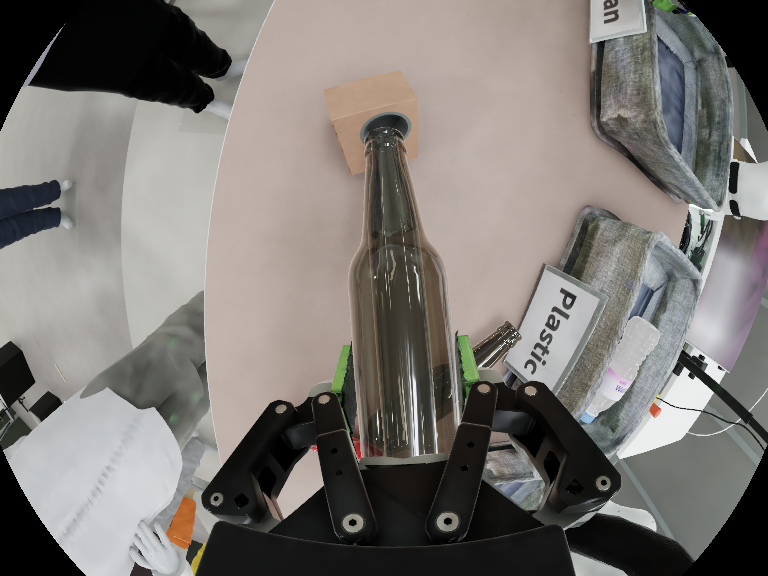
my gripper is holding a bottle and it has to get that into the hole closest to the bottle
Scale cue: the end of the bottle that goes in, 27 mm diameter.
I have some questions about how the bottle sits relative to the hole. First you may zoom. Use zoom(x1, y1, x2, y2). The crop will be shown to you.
zoom(260, 90, 470, 300)
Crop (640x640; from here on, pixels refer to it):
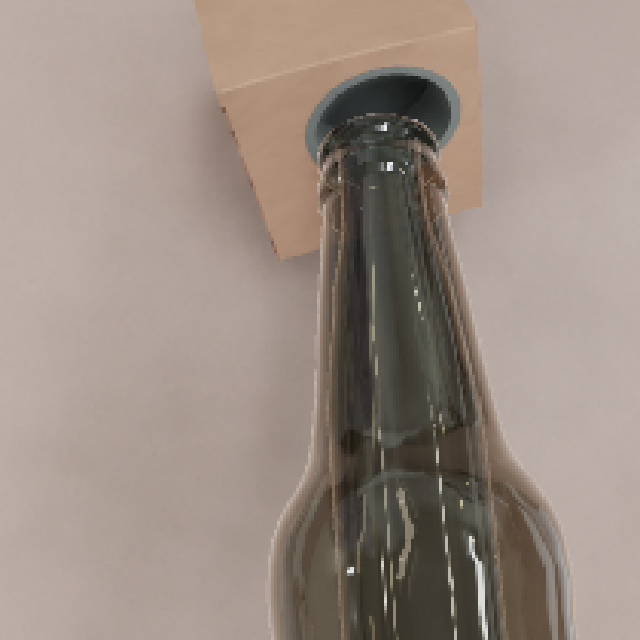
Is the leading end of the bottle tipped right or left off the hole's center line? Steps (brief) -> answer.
Leading end at [377, 148]
50 mm back along its center line: [398, 350]
If it were straight, that would be at [446, 334]
The difference has a component of 51.4 px left
At about 5.37 px/mm, that's 51.4 / 5.37 = 9.6 mm
Its tail end leans asin(9.6 / 50) = 11° that way, so its leading end points right
Final answer: right
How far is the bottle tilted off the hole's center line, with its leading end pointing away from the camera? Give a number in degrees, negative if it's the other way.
-2
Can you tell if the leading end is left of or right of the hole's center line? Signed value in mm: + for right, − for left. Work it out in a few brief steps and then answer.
Leading end at [377, 148], hole at [384, 126]
Gap along the axis ≈ 4.4 mm
Pushed straight in, it lands at [372, 135]
Its miss has a component of 14.0 px left
Scale that way ≈ 4.66 px/mm
Offset = 14.0 / 4.66 = 3.0 mm
Final answer: -3.0
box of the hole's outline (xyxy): [315, 74, 451, 173]
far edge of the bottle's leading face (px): [391, 182]
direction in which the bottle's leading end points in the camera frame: [-0.08, -0.98, 0.18]
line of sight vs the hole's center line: 46 degrees
